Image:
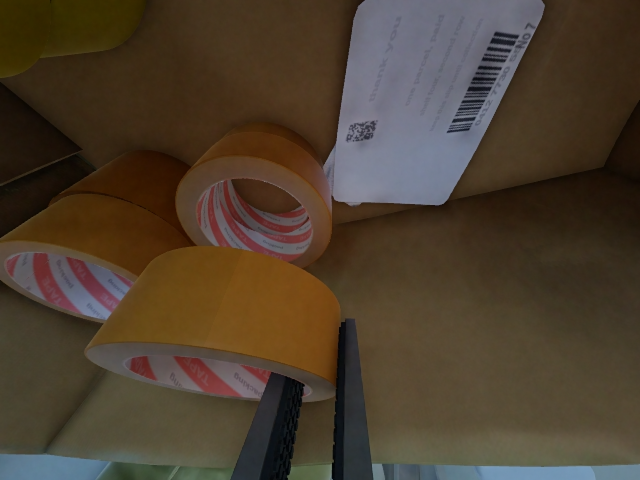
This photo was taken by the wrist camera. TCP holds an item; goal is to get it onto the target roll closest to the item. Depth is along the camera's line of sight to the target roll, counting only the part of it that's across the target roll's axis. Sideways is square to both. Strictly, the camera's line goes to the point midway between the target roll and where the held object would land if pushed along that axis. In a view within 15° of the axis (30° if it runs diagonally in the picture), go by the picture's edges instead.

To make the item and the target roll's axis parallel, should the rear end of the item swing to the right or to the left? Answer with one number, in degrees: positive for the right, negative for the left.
1

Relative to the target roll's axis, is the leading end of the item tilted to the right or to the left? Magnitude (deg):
Right, 1 deg

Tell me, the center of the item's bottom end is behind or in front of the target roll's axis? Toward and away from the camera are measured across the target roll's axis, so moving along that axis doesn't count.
Behind

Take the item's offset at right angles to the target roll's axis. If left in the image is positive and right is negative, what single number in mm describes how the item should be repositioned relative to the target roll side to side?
+8.9 mm

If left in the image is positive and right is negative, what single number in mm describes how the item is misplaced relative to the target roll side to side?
-8.9 mm

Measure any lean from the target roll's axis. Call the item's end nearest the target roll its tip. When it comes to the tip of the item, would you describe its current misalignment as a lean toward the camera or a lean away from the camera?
Toward

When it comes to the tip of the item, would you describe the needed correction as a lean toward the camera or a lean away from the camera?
Away

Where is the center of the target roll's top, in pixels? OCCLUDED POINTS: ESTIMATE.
(256, 229)

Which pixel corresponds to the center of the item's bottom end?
(248, 306)

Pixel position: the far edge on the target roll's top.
(244, 272)

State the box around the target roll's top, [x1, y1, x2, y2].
[174, 155, 331, 275]

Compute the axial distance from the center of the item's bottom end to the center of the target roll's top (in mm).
51.0 mm

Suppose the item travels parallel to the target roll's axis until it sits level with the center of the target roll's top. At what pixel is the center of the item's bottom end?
(266, 241)
